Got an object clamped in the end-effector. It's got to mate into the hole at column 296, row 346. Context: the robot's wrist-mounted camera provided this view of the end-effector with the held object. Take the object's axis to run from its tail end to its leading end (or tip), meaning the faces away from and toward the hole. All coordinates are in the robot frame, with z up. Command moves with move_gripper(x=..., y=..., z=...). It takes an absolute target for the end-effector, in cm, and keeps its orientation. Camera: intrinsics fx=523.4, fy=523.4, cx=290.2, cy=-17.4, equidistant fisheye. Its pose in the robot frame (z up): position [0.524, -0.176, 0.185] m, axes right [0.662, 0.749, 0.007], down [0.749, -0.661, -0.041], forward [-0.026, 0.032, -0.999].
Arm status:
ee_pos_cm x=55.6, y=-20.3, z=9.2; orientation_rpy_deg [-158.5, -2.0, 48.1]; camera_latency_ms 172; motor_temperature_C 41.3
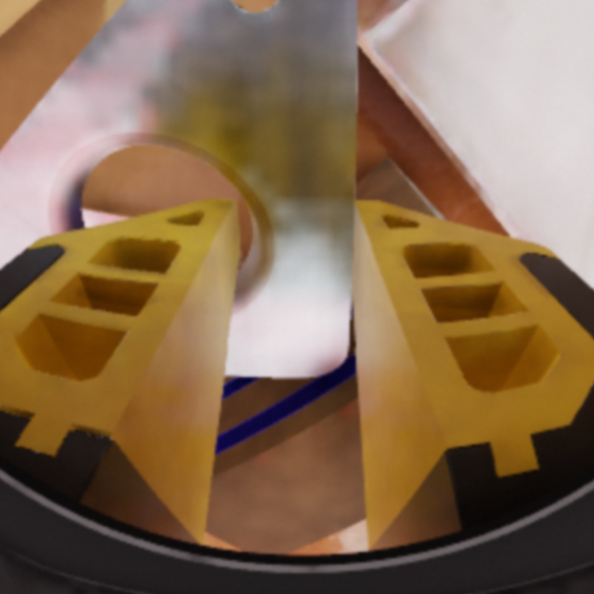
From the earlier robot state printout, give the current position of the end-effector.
x=55.6, y=-20.3, z=9.2
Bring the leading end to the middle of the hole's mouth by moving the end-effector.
move_gripper(x=55.9, y=-21.5, z=7.1)
